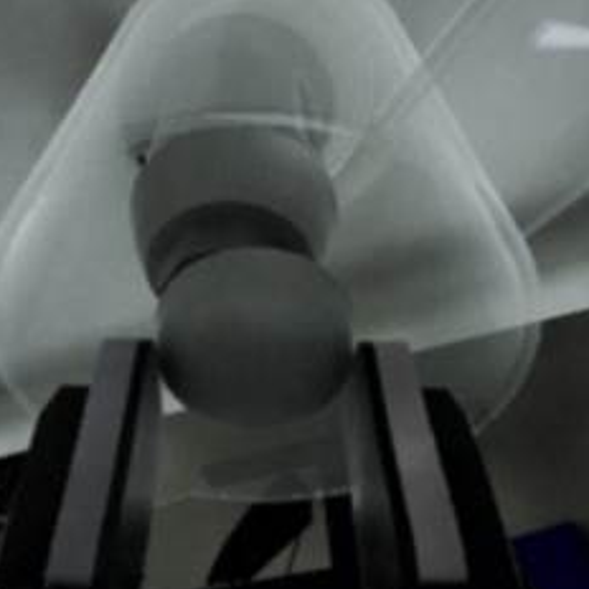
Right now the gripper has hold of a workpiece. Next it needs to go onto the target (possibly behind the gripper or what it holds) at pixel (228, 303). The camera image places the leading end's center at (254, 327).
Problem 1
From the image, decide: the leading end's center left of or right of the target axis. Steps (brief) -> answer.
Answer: Leading end at (254, 327), target at (228, 303)
Gap along the axis ≈ 10.9 mm
Pushed straight on, it lands at (255, 279)
Its miss has a component of 25.8 px right
Scale that way ≈ 6.07 px/mm
Offset = 25.8 / 6.07 = 4.3 mm
Final answer: right
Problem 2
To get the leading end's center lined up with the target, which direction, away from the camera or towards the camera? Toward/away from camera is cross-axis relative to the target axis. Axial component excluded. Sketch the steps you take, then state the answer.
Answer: Leading end at (254, 327), target at (228, 303)
Gap along the axis ≈ 10.9 mm
Pushed straight on, it lands at (255, 279)
Its miss has a component of 24.6 px towards the camera
Scale that way ≈ 4.54 px/mm
Offset = 24.6 / 4.54 = 5.4 mm
Final answer: away
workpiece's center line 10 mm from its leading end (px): (253, 376)
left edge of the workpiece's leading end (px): (155, 323)
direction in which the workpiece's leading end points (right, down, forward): [0.03, -0.71, 0.71]
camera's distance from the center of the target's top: 11.3 cm
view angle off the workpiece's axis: 44°
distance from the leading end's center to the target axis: 6.9 mm
